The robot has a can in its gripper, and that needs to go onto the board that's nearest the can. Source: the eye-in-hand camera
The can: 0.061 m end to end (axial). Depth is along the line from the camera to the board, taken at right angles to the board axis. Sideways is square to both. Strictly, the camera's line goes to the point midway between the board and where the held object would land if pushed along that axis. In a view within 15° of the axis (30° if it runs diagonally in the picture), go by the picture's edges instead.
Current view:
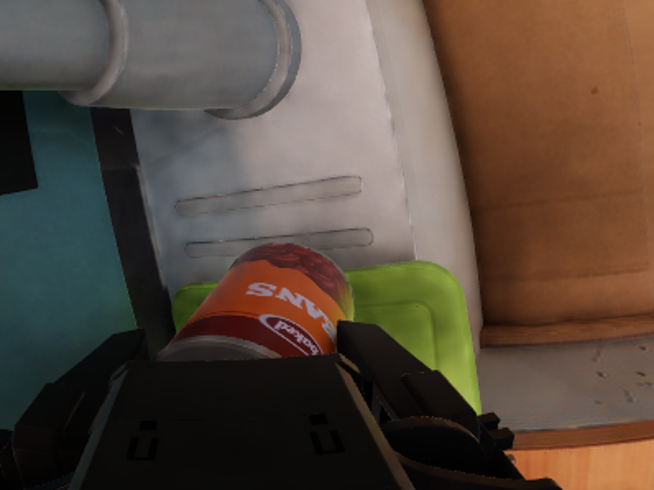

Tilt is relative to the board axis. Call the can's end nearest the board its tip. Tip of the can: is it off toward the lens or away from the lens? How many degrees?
Away from the lens, 9°

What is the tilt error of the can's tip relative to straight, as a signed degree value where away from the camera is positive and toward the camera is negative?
+9°

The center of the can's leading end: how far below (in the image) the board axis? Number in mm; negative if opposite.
-21

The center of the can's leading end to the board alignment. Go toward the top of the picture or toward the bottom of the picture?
Down

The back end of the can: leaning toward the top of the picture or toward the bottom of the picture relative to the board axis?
Down

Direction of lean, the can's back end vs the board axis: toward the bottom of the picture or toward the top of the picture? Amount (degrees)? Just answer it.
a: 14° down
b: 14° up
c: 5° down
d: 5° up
a

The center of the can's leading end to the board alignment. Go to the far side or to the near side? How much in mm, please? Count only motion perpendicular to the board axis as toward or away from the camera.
Far side, 28 mm

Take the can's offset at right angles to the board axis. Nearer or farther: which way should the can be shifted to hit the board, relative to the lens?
Farther

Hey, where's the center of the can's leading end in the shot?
[287, 303]

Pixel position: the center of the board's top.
[296, 376]

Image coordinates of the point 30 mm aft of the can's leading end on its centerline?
[264, 351]

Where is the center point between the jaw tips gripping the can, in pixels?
[243, 385]

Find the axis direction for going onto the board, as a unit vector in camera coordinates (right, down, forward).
[0.50, -0.08, 0.86]

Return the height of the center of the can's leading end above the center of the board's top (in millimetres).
11 mm

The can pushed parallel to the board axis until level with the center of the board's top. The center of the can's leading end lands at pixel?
[302, 292]
